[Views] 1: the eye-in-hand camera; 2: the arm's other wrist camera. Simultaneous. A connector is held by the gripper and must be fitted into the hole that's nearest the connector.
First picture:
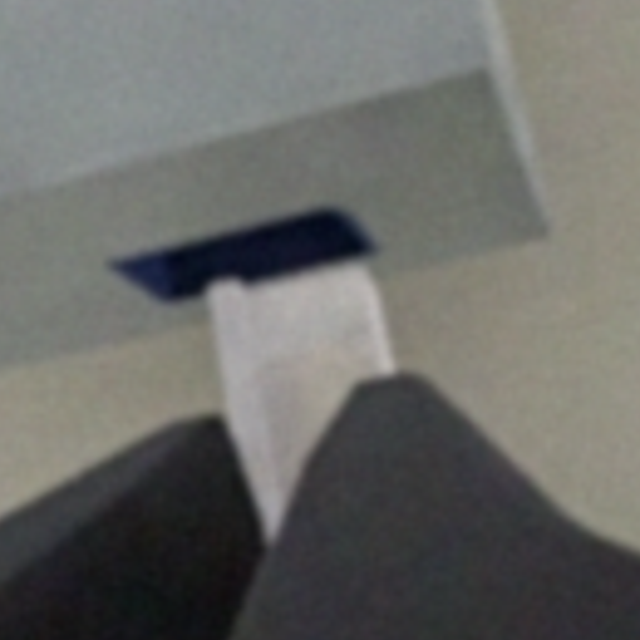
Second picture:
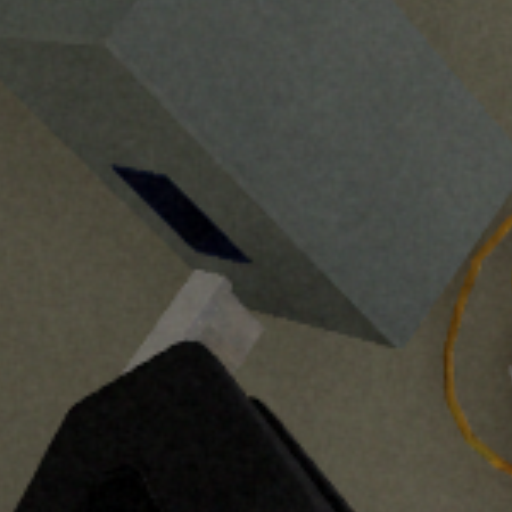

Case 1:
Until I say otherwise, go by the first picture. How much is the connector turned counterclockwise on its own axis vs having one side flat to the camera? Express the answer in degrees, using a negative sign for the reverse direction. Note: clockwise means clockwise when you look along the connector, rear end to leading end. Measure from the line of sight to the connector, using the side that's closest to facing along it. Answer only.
8.9
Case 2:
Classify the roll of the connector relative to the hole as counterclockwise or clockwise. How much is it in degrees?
Clockwise, 3.0 degrees
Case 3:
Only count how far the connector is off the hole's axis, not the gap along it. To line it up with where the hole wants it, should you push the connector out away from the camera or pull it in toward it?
Push out
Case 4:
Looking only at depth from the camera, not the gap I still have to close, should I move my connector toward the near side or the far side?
Toward the far side.
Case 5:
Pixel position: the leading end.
[291, 280]
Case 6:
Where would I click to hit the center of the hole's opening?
[247, 257]
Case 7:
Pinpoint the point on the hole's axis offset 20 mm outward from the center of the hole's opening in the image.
[309, 606]
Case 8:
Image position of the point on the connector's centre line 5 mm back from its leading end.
[310, 376]
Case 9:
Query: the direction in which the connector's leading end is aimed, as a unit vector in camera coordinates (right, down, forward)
[-0.17, -0.93, 0.32]
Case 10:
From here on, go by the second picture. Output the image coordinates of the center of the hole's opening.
[181, 215]
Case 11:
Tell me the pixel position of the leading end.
[234, 295]
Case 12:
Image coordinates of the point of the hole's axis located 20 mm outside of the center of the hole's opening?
[56, 383]
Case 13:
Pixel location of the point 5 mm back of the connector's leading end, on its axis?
[203, 339]
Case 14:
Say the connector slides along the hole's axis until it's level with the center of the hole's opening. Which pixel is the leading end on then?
[263, 255]
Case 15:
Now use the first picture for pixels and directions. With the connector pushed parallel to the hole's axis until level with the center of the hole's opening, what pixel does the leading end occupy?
[275, 191]
